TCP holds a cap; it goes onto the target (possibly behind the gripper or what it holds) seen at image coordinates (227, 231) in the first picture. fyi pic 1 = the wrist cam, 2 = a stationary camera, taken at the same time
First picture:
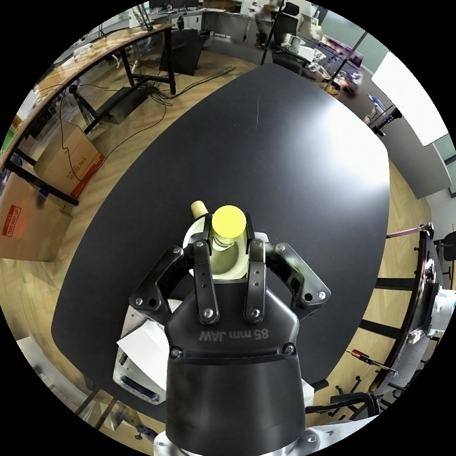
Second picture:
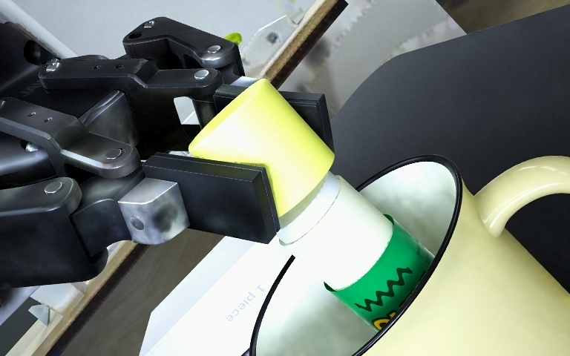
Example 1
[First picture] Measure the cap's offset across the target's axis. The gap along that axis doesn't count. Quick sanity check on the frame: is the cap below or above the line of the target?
Above
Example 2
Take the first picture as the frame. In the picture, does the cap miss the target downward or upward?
It misses upward in the picture.
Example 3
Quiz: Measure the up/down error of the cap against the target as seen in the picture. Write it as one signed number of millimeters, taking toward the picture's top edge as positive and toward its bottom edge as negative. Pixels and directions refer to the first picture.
+2.6 mm
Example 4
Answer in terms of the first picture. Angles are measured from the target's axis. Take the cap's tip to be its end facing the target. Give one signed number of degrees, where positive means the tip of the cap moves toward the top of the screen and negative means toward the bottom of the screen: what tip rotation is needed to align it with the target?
3
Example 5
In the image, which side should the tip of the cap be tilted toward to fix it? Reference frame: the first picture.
Left
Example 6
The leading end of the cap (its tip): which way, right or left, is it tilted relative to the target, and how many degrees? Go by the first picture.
Right, 5°
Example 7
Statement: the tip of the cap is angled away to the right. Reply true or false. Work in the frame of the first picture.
true
